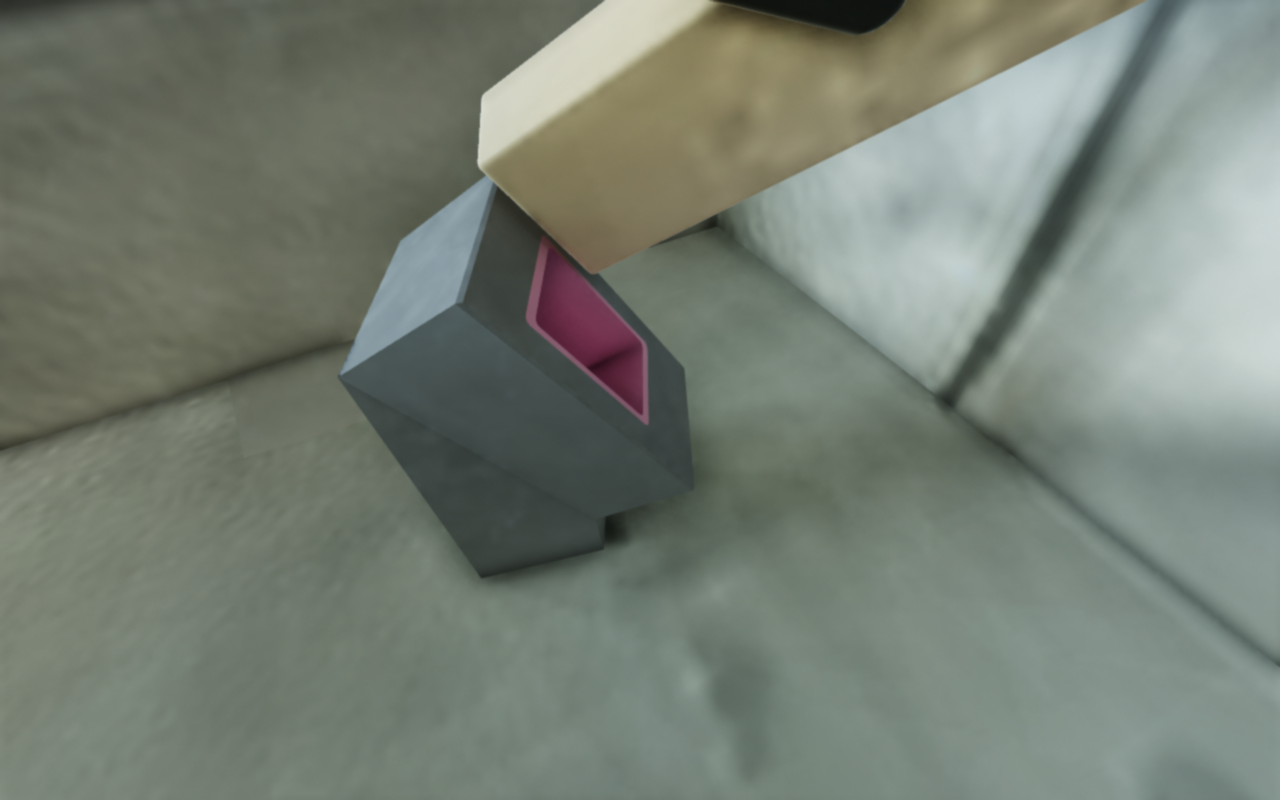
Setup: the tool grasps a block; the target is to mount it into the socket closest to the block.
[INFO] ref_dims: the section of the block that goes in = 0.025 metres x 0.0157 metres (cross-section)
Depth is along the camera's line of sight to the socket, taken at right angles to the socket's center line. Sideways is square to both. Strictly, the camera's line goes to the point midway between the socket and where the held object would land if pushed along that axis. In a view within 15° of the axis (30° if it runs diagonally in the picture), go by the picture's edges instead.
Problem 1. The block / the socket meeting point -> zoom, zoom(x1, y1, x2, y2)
zoom(170, 0, 960, 790)
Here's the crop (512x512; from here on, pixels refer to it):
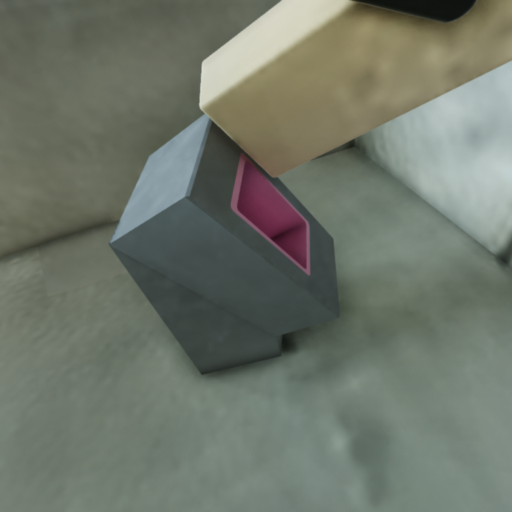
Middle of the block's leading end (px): (239, 125)
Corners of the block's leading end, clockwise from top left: (199, 60), (269, 137), (273, 181), (197, 108)
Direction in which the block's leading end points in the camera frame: [-0.86, 0.34, 0.39]
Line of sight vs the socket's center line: 63.0°
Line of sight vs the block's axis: 67.2°
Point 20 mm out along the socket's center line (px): (350, 180)
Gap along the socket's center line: 2.4 mm
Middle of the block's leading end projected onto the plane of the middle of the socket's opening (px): (232, 131)
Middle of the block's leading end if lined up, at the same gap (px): (285, 213)

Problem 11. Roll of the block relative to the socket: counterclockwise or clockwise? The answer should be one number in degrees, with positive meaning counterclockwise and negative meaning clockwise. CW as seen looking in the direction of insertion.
10.8

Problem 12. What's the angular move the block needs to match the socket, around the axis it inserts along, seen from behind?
10.8 degrees clockwise

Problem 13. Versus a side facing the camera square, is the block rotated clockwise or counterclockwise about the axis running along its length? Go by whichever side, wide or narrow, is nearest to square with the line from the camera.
Counterclockwise

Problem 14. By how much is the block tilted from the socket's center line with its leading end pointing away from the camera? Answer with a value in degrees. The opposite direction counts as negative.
-2.2

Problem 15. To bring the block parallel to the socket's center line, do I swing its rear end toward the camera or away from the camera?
Toward
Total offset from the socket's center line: 22.3 mm
